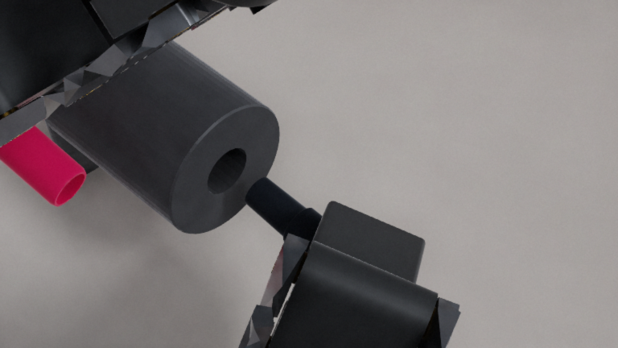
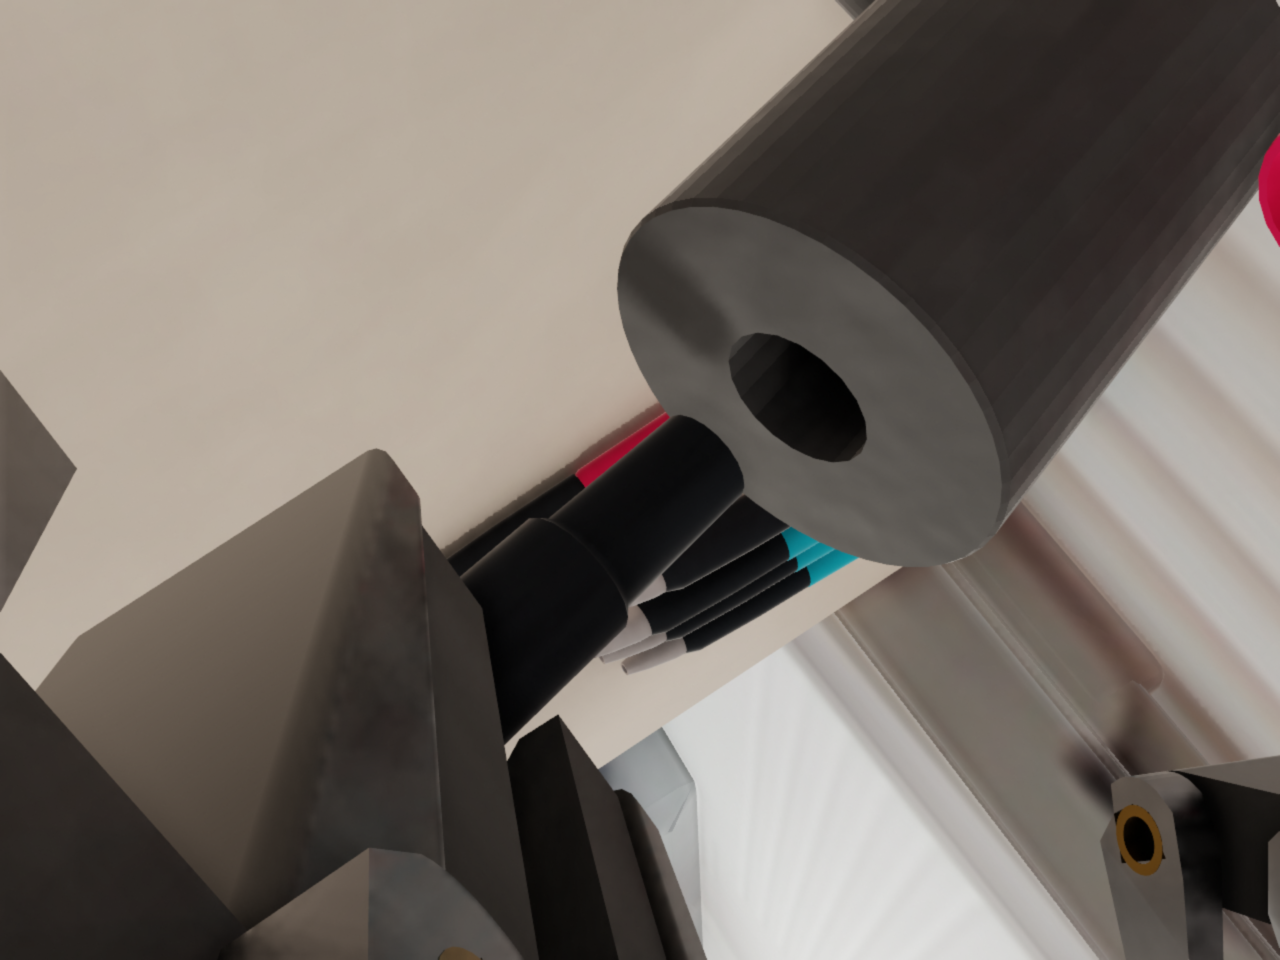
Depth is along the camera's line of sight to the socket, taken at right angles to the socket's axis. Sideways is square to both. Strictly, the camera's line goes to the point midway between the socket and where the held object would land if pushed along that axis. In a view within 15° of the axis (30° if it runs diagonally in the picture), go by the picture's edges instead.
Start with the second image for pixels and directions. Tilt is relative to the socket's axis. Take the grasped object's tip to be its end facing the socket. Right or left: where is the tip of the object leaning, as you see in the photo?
right

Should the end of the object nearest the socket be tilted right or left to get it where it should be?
left

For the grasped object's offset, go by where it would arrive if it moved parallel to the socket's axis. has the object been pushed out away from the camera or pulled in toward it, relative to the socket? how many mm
pushed out away from the camera, 1.8 mm

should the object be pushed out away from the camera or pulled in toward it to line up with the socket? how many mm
pulled in toward the camera, 1.8 mm

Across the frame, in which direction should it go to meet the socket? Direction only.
right
